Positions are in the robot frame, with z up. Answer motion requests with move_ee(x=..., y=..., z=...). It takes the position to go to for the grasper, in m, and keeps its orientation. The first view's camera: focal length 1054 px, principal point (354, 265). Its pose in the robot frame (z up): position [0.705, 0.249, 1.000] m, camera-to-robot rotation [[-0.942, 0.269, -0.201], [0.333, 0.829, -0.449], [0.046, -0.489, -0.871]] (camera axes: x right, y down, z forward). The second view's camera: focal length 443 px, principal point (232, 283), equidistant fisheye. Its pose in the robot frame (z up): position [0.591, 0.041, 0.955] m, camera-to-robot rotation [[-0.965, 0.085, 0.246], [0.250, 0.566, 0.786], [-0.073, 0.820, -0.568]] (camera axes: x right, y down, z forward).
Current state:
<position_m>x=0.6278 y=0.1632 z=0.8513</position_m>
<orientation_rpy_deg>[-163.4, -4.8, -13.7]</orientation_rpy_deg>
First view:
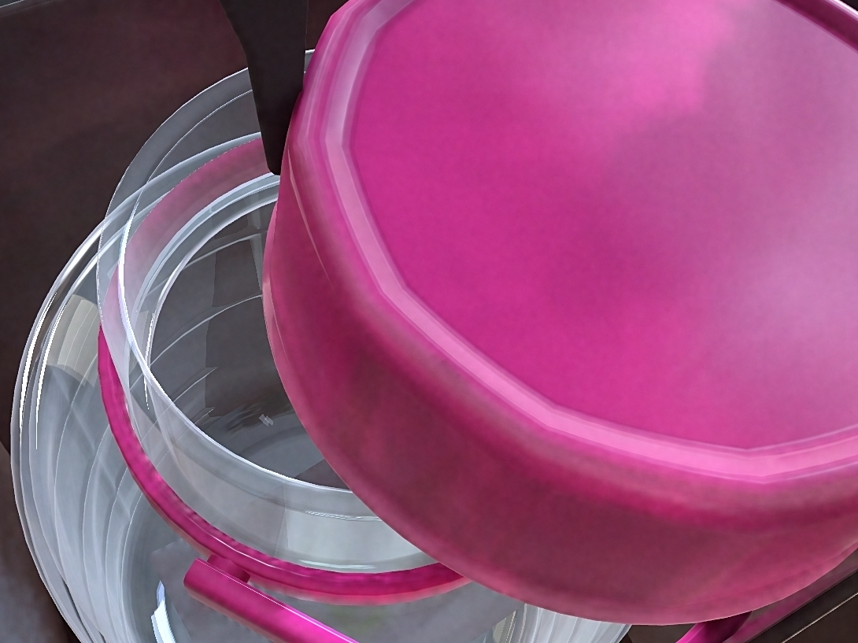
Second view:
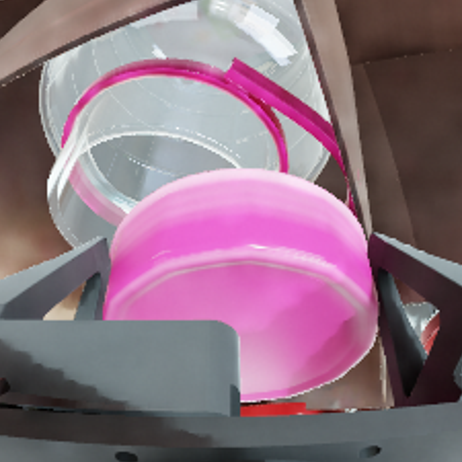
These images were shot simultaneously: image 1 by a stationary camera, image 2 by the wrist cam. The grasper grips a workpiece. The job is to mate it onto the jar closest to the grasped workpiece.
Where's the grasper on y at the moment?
0.1632
